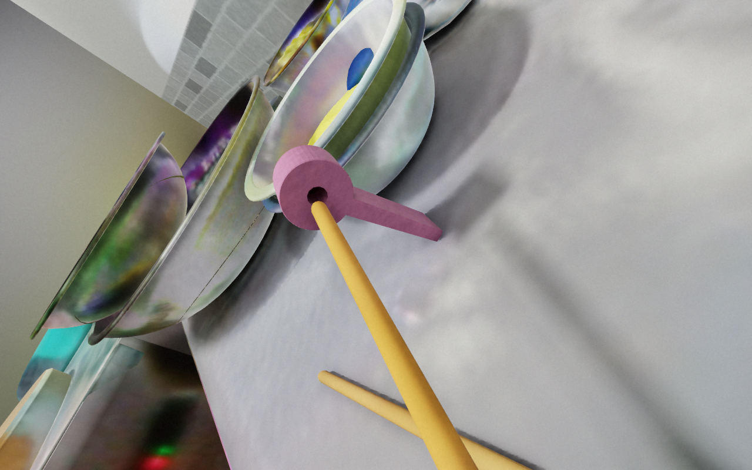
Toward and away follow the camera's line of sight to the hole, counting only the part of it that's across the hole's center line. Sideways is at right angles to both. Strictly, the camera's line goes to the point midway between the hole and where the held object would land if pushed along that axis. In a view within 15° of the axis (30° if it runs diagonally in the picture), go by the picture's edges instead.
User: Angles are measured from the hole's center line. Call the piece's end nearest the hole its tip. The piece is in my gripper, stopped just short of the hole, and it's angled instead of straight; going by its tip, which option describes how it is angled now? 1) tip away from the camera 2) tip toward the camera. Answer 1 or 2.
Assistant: 2
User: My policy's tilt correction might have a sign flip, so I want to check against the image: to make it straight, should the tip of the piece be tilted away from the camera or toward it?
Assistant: The tip should be tilted away from the camera.
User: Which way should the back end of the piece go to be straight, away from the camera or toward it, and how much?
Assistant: Toward the camera, 10 degrees.
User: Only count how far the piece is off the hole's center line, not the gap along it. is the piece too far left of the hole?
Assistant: yes
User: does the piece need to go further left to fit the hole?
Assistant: no
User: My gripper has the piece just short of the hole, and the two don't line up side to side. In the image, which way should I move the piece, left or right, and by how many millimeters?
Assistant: Right, 2 mm
